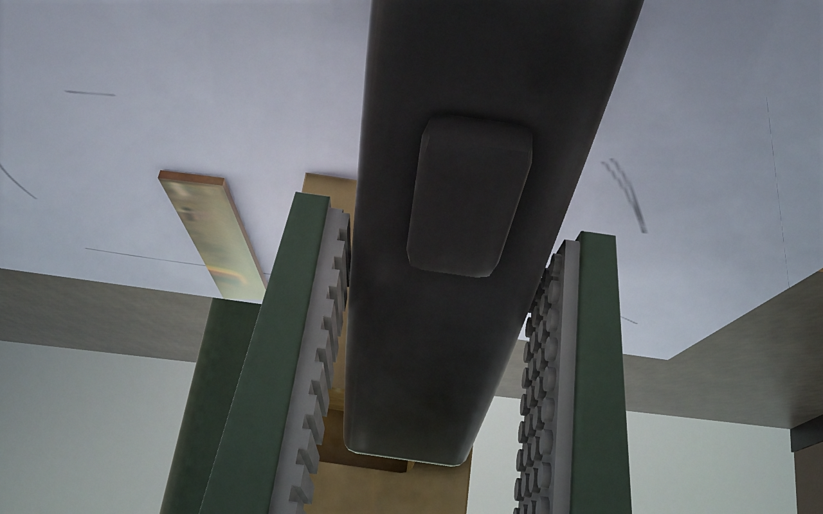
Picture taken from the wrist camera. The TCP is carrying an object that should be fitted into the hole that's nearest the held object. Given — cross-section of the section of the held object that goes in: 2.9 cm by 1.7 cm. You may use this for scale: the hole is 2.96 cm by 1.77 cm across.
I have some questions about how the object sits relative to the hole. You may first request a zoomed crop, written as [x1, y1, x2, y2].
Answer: [190, 74, 630, 514]
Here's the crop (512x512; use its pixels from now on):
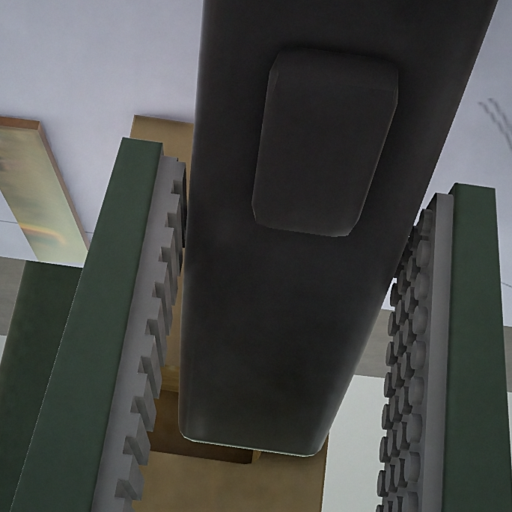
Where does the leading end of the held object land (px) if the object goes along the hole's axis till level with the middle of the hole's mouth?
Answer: (252, 413)
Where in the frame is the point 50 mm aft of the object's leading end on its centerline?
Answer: (277, 296)
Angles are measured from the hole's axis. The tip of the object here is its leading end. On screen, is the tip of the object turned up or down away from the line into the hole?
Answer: down
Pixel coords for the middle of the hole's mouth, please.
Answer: (194, 412)
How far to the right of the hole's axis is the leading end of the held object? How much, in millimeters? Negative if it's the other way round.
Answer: 11.9
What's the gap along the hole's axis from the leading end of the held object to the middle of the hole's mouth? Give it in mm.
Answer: Unclear from nearly end-on: roughly 0 to 16 mm. A side view would settle it.
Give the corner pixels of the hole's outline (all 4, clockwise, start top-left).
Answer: (130, 359), (270, 379), (259, 466), (114, 445)
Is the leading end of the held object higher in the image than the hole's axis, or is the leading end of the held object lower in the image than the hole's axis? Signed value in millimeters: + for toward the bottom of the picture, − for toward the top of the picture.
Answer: 0.1
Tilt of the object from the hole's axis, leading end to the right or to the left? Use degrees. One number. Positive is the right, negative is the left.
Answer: -1
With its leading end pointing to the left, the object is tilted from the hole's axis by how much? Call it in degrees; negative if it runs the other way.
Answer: 1
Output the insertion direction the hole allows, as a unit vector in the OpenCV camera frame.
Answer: [-0.07, 0.36, 0.93]
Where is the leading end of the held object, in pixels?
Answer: (252, 411)
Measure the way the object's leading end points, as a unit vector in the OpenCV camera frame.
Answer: [-0.08, 0.55, 0.83]
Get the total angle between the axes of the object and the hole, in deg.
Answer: 12°
